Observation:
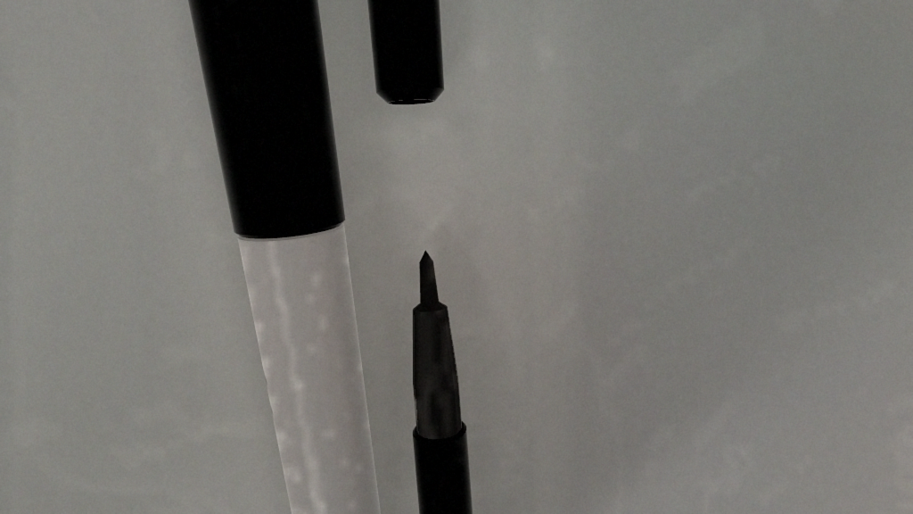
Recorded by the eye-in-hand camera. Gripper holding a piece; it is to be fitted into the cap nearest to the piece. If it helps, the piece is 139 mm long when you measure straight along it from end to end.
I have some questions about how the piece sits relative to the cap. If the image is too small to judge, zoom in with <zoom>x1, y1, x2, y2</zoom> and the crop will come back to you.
<zoom>200, 20, 620, 440</zoom>
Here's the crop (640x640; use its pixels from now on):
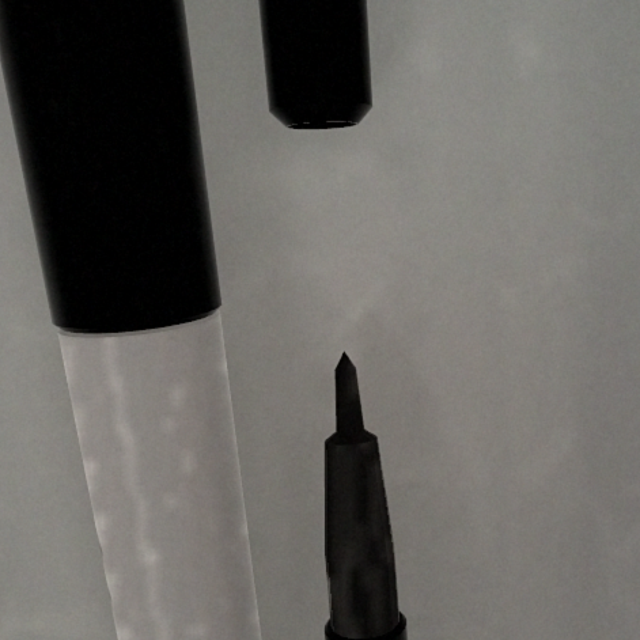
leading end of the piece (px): (344, 350)
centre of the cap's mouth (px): (322, 125)
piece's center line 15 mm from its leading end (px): (354, 482)
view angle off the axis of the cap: 84.6°
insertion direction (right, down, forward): [-0.05, -0.96, -0.26]
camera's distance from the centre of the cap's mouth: 6.7 cm
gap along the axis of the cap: 23.5 mm
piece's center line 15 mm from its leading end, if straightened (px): (352, 474)
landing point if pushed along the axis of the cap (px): (327, 127)
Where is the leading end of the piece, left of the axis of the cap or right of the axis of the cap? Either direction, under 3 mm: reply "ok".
ok
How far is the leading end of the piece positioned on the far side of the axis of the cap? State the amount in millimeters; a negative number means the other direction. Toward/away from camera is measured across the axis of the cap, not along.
+1.8
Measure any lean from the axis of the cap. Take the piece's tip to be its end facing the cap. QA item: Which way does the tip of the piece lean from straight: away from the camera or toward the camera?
The tip leans 10.0° away from the camera.
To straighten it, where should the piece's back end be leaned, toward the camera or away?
It should be leaned away from the camera.
